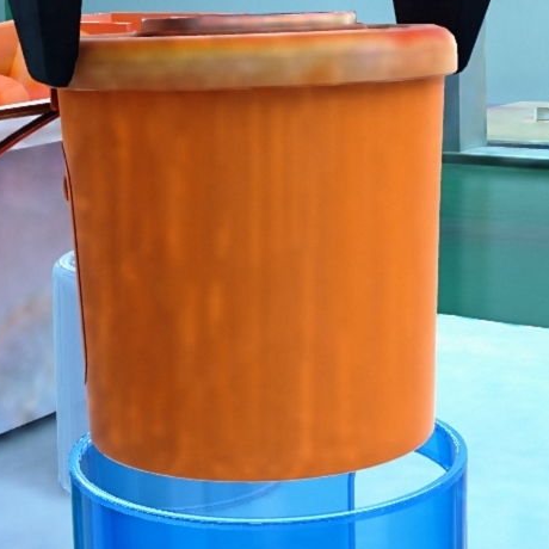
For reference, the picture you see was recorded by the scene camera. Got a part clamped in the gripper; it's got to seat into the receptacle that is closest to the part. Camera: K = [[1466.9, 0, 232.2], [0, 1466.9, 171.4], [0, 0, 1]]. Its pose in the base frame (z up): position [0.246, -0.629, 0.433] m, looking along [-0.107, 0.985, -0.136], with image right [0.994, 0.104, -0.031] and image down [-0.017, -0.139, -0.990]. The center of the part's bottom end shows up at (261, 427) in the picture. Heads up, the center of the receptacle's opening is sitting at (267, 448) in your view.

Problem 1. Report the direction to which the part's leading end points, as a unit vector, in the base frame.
[0.01, -0.02, -1.00]
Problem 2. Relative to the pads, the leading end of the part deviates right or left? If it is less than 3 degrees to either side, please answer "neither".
neither
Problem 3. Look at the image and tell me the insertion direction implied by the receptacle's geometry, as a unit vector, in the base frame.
[0.00, 0.00, -1.00]
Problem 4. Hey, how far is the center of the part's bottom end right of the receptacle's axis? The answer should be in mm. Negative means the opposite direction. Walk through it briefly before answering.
Leading end at (261, 427), receptacle at (267, 448)
Gap along the axis ≈ 1.7 mm
Pushed straight in, it lands at (262, 438)
Its miss has a component of 4.6 px left
Scale that way ≈ 7.0 px/mm
Offset = 4.6 / 7.0 = 0.7 mm
Answer: -0.7
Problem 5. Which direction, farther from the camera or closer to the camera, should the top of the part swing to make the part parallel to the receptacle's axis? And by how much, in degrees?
closer, 1 degree
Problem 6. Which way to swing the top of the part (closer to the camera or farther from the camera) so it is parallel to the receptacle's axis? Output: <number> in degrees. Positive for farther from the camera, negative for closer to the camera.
-1
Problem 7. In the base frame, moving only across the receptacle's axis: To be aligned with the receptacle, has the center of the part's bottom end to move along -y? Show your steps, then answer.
Move right ≈ 0.7 mm, along [1.00, 0.09, 0.00]
Move farther from the camera ≈ -4.2 mm, along [-0.09, 1.00, 0.00]
y: 0.7 × 0.09 + -4.2 × 1.0 = -4.1 mm
Answer: yes
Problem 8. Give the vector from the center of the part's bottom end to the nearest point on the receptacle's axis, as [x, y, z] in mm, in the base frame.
[1.0, -4.1, 0.0]
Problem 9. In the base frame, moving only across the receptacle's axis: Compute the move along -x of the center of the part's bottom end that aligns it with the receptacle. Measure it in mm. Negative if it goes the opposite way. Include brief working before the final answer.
Move right ≈ 0.7 mm, along [1.00, 0.09, 0.00]
Move farther from the camera ≈ -4.2 mm, along [-0.09, 1.00, 0.00]
x: 0.7 × 1.0 + -4.2 × -0.09 = 1.1 mm
Answer: -1.1
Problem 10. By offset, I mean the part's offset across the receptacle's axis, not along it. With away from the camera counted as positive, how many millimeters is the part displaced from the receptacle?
4.2 mm
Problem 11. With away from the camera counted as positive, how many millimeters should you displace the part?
-4.2 mm
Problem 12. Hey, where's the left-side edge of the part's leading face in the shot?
(90, 432)
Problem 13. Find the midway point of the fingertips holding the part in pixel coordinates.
(252, 79)
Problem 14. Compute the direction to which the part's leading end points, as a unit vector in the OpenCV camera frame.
[0.03, 0.99, 0.11]
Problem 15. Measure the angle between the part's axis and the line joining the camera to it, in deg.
74 degrees
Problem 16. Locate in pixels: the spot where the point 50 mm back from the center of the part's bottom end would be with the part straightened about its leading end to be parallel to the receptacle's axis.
(251, 81)
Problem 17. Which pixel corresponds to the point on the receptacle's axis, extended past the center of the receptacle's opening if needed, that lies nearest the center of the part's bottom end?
(266, 436)
